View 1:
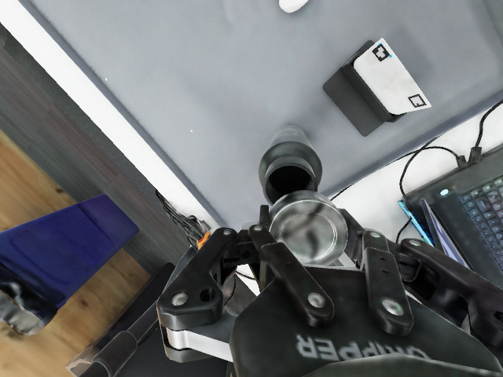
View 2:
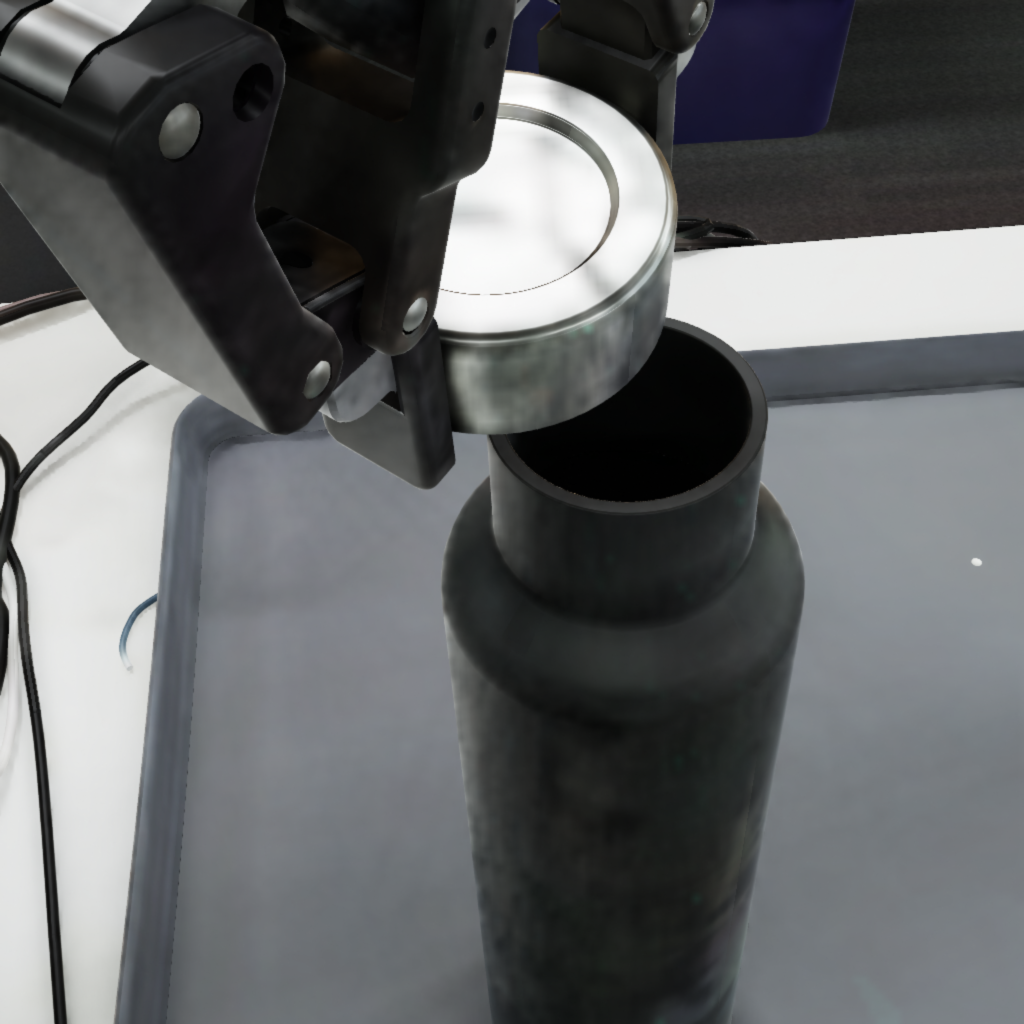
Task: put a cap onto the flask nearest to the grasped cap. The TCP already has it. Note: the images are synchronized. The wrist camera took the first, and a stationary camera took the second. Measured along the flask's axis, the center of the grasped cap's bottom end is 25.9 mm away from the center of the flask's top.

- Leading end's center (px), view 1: (302, 223)
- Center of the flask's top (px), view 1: (289, 188)
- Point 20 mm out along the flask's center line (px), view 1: (289, 198)
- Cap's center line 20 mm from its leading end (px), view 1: (307, 236)
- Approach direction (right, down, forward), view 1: [0.17, -0.37, 0.91]
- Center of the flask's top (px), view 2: (626, 407)
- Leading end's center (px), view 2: (491, 293)
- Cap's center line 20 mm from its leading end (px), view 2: (488, 207)
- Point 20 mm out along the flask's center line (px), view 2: (628, 322)
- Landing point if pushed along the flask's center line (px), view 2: (498, 405)
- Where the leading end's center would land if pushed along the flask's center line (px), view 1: (300, 208)

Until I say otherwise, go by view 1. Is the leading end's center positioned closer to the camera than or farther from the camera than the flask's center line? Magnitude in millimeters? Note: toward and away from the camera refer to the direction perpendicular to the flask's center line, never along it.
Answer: Farther, 21 mm

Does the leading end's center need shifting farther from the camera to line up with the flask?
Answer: No

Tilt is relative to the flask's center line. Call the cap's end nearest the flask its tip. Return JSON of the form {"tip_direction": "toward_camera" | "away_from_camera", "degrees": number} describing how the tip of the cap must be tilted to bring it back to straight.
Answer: {"tip_direction": "toward_camera", "degrees": 5}

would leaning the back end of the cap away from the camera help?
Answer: yes

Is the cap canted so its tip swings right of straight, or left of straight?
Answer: Left

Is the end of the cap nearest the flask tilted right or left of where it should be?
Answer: left

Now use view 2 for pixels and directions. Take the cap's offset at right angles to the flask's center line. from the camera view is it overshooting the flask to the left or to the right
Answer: to the left

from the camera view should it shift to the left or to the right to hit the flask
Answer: to the right
